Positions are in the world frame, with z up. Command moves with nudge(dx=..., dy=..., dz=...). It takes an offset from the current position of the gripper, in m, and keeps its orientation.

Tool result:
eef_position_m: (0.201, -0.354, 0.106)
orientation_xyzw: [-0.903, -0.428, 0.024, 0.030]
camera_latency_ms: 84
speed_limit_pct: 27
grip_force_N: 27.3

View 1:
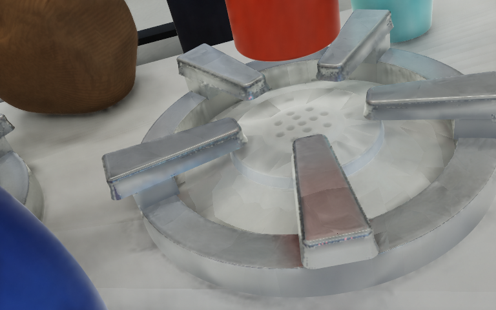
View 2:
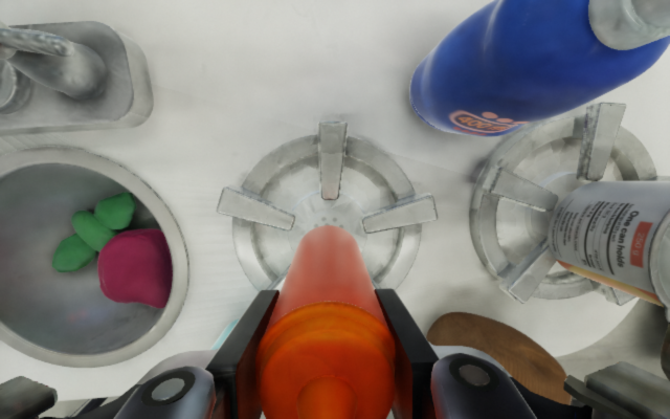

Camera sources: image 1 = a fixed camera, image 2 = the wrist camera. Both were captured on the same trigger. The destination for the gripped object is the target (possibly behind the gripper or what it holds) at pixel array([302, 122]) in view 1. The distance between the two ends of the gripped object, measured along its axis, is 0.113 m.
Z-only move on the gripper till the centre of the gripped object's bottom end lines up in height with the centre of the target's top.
nudge(dx=0.000, dy=0.000, dz=-0.031)
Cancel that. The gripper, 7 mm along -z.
nudge(dx=0.000, dy=0.000, dz=-0.007)
